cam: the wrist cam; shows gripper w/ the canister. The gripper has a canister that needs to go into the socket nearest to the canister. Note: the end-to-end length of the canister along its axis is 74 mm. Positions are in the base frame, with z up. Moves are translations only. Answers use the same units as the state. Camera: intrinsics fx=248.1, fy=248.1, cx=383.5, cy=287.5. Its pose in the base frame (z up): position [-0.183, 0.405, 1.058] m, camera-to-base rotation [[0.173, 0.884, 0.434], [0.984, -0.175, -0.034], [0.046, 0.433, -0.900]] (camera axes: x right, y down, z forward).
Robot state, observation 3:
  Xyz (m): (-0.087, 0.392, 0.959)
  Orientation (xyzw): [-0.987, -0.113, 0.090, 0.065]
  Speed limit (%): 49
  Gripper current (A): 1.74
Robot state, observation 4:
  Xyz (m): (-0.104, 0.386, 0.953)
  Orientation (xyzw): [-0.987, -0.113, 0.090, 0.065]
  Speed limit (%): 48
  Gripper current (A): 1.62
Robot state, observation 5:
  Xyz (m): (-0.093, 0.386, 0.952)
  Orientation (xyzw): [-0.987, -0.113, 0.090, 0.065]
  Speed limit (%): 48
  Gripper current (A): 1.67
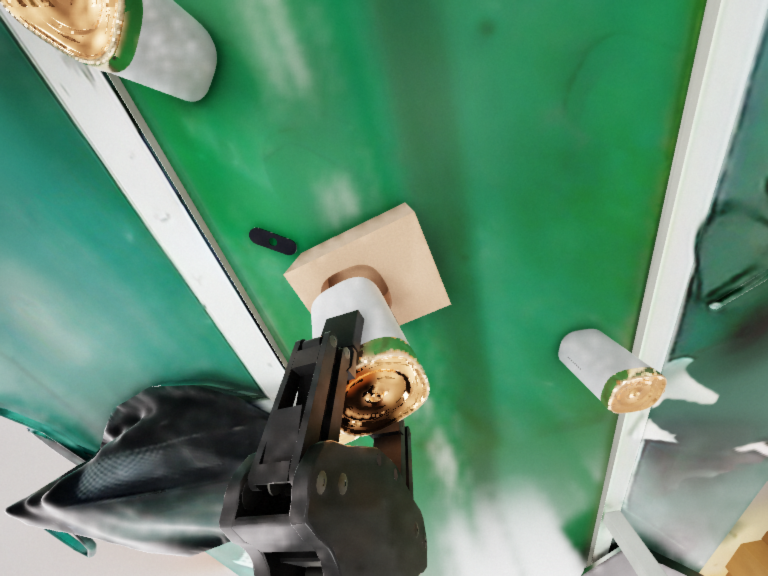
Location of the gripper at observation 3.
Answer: (-0.087, 0.392, 0.959)

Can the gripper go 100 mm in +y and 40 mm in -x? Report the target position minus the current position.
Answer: (-0.040, 0.100, 0.000)
